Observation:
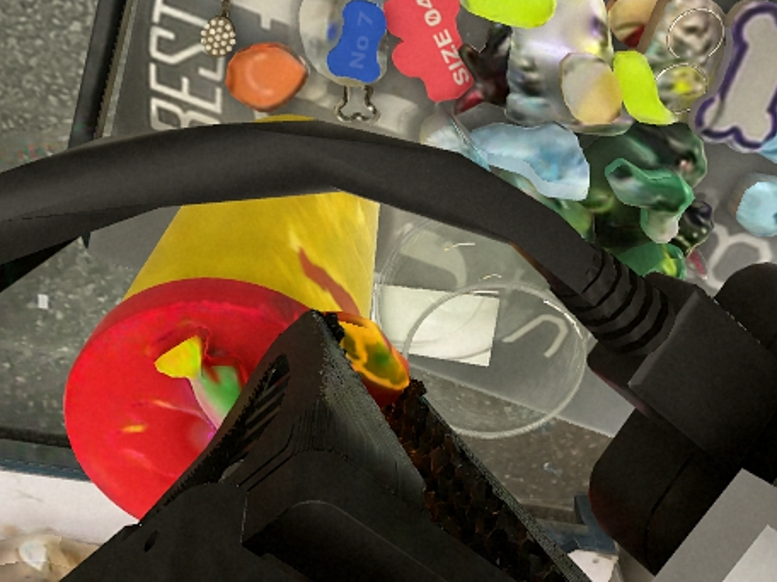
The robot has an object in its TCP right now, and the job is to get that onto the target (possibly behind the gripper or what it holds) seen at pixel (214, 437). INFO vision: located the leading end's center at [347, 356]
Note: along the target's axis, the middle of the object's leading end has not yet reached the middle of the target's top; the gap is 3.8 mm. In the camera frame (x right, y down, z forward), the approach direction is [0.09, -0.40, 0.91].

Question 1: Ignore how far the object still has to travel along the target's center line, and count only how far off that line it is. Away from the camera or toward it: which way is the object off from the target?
toward
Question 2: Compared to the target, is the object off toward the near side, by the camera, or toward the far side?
Toward the near side, 39 mm.
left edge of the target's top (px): [62, 406]
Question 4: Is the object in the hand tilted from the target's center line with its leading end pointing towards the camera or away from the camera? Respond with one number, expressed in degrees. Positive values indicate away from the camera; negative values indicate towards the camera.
0
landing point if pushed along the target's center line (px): [347, 347]
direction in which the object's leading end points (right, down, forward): [0.09, -0.40, 0.91]
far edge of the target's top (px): [196, 544]
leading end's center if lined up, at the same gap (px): [211, 447]
